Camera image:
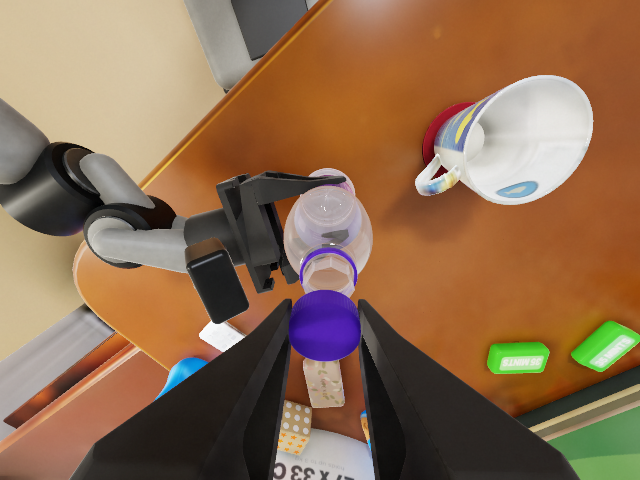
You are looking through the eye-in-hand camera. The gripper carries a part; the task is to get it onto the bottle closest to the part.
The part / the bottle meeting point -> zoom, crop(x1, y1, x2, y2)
crop(280, 220, 420, 360)
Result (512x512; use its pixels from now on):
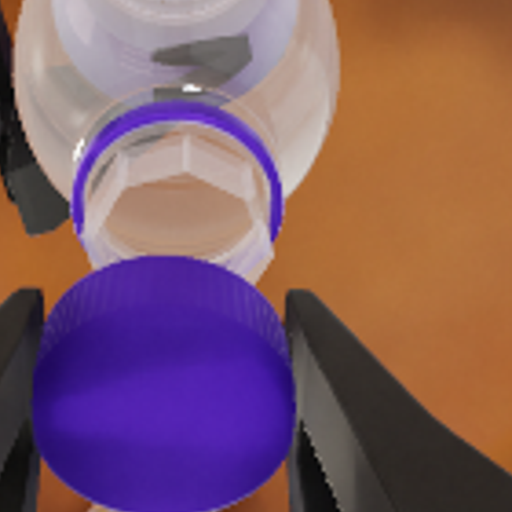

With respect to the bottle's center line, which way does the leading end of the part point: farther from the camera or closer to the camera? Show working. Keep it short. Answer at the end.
If it were straight, the part would be seen about 39° from end-on
It's seen about 41° from end-on
Its rear end leans 41 - 39 = 2° farther from the camera, so its leading end points closer to the camera
Final answer: Closer

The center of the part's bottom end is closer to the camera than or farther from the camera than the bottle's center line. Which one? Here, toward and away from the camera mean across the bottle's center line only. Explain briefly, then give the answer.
Leading end at x=163, y=355, bottle at x=177, y=247
Gap along the axis ≈ 11.1 mm
Pushed straight on, it lands at x=164, y=300
Its miss has a component of 52.4 px farther from the camera
Scale that way ≈ 6.57 px/mm
Offset = 52.4 / 6.57 = 8.0 mm
Final answer: Farther
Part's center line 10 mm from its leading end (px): x=163, y=418
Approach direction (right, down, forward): [0.03, -0.38, 0.93]
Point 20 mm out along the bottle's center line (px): x=178, y=350
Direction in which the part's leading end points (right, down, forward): [0.02, -0.42, 0.91]
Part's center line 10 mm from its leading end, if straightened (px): x=162, y=415
